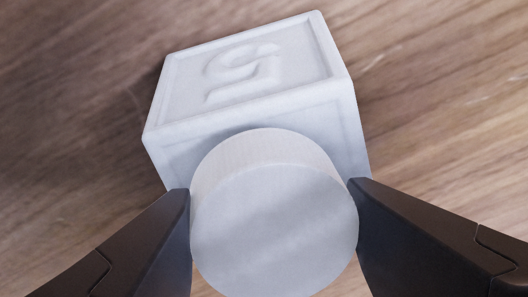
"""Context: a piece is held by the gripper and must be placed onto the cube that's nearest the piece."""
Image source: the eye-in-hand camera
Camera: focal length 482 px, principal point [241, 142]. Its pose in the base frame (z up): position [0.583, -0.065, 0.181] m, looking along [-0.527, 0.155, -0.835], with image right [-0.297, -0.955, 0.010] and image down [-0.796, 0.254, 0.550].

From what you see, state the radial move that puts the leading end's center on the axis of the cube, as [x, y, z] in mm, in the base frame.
[-5.8, -0.6, 0.0]
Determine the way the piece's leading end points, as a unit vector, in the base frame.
[-0.13, 0.13, -0.98]
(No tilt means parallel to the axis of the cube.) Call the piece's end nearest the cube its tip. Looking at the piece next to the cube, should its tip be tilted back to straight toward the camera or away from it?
Its tip should be tilted back toward the camera.
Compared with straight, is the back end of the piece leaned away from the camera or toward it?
Toward the camera
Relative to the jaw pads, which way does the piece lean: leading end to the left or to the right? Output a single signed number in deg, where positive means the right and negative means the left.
-2
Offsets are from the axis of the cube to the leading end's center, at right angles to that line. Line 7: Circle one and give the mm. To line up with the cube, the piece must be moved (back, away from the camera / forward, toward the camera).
Back, away from the camera, 5.6 mm
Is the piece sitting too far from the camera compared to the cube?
No
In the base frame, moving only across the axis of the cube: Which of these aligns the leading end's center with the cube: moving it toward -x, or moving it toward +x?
-x
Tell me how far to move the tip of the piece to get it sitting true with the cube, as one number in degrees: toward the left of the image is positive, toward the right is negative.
-6°
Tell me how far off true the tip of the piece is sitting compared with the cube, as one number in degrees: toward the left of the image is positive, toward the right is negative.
6°
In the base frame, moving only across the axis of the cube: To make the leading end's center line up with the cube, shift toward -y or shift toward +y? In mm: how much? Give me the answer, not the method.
0.6 mm -y
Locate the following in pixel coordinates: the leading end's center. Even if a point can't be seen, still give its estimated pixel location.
[264, 197]
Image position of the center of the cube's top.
[271, 191]
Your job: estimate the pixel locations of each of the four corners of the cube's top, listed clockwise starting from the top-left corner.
[137, 137], [352, 77], [385, 238], [209, 277]
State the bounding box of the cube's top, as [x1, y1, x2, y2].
[137, 77, 385, 277]
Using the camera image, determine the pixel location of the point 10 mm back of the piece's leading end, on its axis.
[270, 219]
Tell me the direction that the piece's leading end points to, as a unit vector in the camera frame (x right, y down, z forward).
[-0.09, -0.40, 0.91]
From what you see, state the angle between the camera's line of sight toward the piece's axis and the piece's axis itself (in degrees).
31
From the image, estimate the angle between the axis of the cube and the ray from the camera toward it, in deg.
39
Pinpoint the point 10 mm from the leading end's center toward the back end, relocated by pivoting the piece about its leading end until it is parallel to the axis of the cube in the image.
[266, 225]
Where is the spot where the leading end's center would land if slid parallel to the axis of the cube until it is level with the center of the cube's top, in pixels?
[262, 175]
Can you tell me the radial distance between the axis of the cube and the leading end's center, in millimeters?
5.8
